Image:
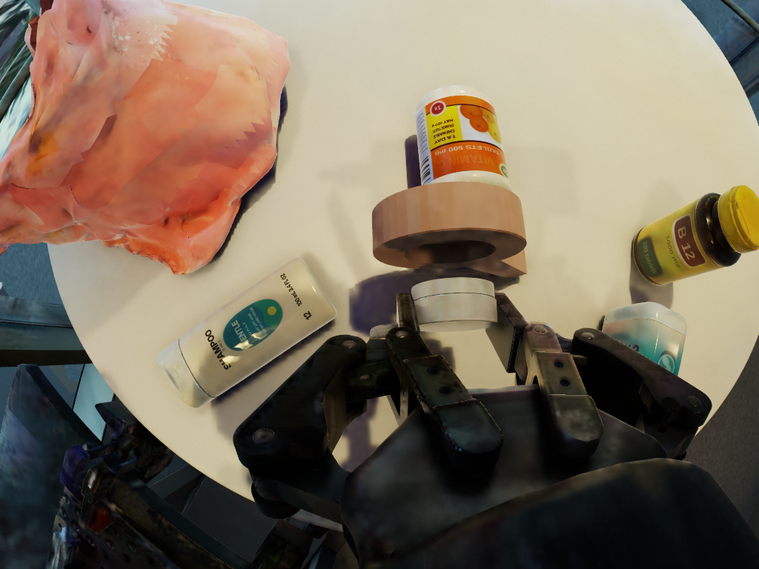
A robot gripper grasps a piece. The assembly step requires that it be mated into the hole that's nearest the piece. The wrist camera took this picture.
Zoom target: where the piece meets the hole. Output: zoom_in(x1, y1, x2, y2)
zoom_in(350, 190, 510, 350)
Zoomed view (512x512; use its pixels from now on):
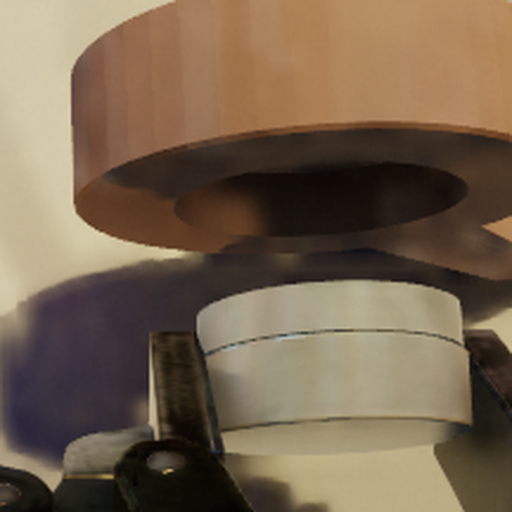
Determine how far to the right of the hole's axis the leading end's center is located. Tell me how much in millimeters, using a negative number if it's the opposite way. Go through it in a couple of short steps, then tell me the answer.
Leading end at [328, 315], hole at [321, 203]
Gap along the axis ≈ 16.4 mm
Pushed straight in, it lands at [320, 203]
Its miss has a component of 0.7 px to the left
Scale that way ≈ 6.85 px/mm
Offset = 0.7 / 6.85 = 0.1 mm
Answer: -0.1
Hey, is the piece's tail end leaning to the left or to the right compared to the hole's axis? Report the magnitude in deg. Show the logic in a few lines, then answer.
Leading end at [328, 315]
10 mm back along its center line: [331, 384]
If it were straight, that would be at [332, 385]
The difference has a component of 0.8 px to the left
At about 7.05 px/mm, that's 0.8 / 7.05 = 0.1 mm
Its tail end leans asin(0.1 / 10) = 1° that way, so its leading end points to the right
Answer: 1° left
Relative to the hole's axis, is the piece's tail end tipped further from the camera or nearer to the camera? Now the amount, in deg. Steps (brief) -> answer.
If it were straight, the piece would be seen about 82° from end-on
It's seen about 77° from end-on
Its tail end leans 82 - 77 = 5° nearer to the camera, so its leading end points further from the camera
Answer: 5° nearer
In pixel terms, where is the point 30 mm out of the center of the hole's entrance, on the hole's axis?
[334, 410]
